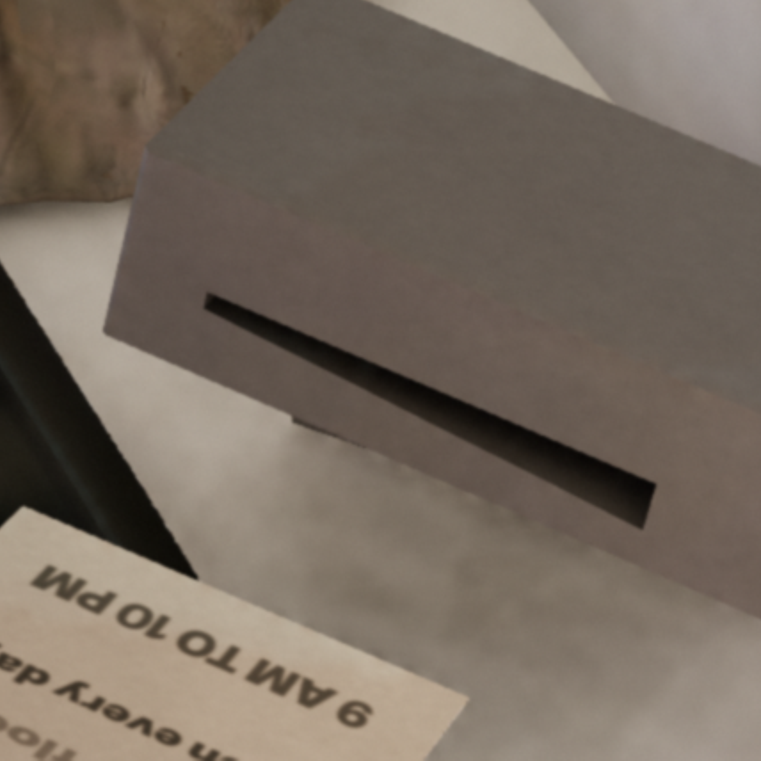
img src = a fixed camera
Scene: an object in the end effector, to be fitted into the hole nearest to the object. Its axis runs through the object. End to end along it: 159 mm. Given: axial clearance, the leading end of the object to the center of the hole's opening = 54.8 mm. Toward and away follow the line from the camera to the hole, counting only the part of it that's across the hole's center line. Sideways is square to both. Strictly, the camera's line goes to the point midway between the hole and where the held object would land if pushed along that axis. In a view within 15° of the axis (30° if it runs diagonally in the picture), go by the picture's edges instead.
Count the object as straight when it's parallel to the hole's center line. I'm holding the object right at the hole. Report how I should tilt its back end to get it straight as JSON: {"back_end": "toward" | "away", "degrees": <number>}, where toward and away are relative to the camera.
{"back_end": "away", "degrees": 5}
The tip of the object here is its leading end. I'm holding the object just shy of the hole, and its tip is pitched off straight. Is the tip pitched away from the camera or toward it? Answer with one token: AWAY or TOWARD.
AWAY
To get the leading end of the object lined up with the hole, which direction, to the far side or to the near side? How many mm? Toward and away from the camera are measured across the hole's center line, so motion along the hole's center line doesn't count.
5.2 mm to the far side
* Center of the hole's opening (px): (428, 395)
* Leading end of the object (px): (244, 602)
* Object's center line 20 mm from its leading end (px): (167, 687)
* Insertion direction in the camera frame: [0.33, -0.44, 0.83]
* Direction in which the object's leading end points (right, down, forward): [0.30, -0.37, 0.88]
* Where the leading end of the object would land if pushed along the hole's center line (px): (444, 361)
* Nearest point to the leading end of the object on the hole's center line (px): (227, 638)
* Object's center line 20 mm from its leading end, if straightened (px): (162, 700)
